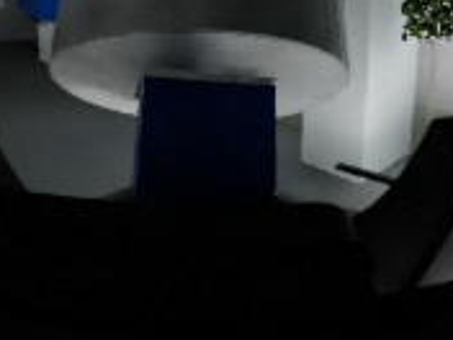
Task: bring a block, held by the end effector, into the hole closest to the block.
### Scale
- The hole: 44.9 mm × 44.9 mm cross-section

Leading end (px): (200, 98)
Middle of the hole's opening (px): (198, 90)
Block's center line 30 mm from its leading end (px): (197, 177)
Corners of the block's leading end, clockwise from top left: (144, 75), (275, 84), (242, 114), (137, 107)
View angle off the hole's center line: 74°
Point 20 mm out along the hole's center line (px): (196, 143)
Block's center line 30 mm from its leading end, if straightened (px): (196, 177)

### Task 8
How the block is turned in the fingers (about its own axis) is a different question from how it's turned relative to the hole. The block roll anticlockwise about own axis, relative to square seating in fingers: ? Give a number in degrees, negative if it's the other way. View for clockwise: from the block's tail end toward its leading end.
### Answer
-10

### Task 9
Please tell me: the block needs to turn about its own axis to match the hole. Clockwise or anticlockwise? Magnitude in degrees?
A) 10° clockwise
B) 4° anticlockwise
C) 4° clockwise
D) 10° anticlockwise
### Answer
C

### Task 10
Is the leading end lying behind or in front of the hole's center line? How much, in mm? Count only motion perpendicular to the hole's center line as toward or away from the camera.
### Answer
Unclear from this view: somewhere between 11.0 mm in front and 3.0 mm behind. I'd look again from closer, or from another side.
